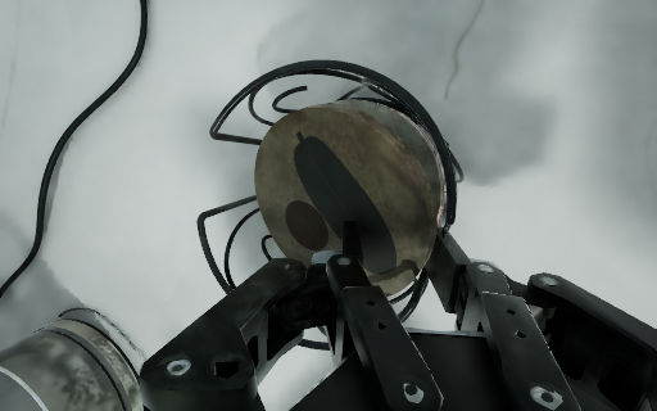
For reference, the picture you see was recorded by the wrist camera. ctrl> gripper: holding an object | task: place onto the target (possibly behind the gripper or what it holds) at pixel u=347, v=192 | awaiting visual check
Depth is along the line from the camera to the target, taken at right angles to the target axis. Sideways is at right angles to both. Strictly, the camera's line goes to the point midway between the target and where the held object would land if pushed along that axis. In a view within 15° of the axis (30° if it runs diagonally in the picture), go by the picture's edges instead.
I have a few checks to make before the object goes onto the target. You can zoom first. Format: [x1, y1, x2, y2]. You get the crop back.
[170, 0, 500, 330]
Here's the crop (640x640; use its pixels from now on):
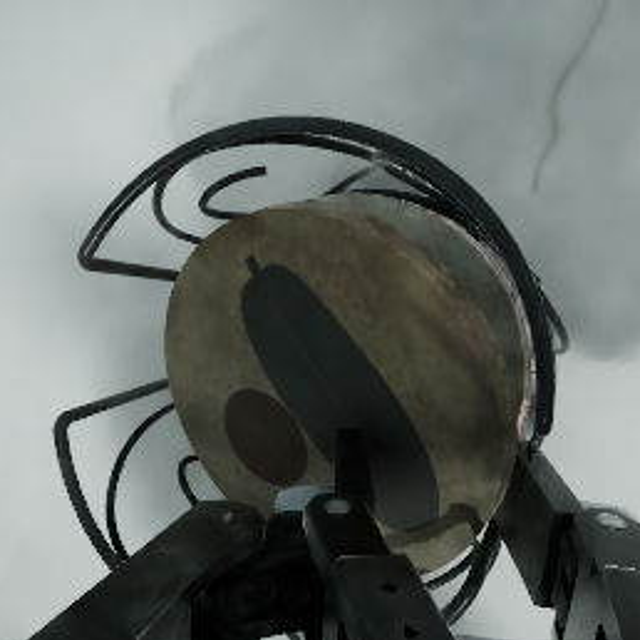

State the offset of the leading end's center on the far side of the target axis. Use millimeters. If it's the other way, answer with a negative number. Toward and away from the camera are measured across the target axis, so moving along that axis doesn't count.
-0.5

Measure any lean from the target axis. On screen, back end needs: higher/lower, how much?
Higher, 6°

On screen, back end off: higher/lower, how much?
Lower, 6°

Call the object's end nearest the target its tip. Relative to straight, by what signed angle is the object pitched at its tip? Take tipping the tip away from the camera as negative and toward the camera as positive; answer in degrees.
+21°

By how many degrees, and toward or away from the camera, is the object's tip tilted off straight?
21 degrees, toward the camera.

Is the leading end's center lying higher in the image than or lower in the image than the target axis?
Lower
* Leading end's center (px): [329, 397]
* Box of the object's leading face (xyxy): [186, 201, 518, 561]
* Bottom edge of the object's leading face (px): [424, 559]
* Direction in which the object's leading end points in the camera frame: [0.56, -0.40, 0.72]
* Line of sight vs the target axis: 19 degrees
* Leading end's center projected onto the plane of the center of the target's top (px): [351, 385]
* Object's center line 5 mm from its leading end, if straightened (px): [323, 400]
